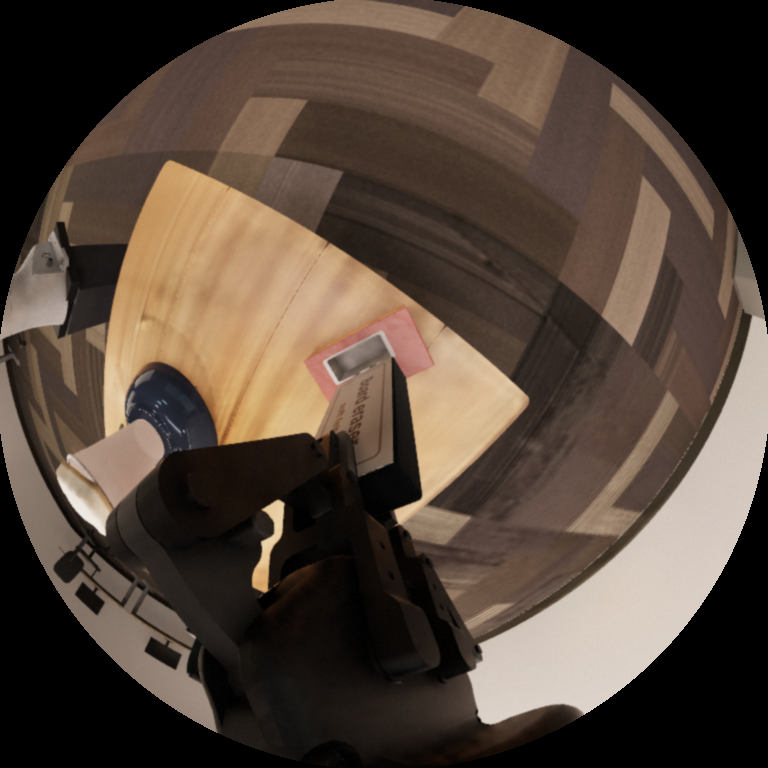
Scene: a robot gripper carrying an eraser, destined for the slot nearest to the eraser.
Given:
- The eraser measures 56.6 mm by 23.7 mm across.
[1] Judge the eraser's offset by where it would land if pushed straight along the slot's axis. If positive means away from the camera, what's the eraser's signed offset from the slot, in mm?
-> +7.9 mm
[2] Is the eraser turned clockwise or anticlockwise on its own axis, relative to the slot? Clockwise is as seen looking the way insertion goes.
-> anticlockwise
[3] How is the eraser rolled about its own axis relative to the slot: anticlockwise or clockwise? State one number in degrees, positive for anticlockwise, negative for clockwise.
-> 4
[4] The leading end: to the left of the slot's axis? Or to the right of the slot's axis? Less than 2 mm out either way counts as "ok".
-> right
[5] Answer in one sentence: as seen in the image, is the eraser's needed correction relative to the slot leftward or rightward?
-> Its needed correction is leftward.
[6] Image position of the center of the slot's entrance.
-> (358, 358)
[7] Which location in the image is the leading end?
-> (370, 382)
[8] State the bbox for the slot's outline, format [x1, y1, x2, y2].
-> [326, 333, 391, 382]
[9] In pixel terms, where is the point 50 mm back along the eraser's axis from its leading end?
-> (365, 410)
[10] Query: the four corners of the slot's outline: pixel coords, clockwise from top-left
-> (326, 361), (379, 333), (391, 356), (339, 382)
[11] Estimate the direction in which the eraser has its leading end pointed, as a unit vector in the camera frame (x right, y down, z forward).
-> [0.02, -0.38, 0.92]
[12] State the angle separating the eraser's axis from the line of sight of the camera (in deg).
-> 23°
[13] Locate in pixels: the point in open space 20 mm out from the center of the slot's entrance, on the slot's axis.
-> (355, 364)
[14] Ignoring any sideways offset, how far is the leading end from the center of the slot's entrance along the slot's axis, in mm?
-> Hard to tell from this far: probably 15 to 41 mm. A closer look would settle it.
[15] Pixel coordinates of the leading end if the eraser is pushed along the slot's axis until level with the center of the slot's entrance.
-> (372, 371)
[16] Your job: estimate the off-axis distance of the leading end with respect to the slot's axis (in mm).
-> 18.5 mm
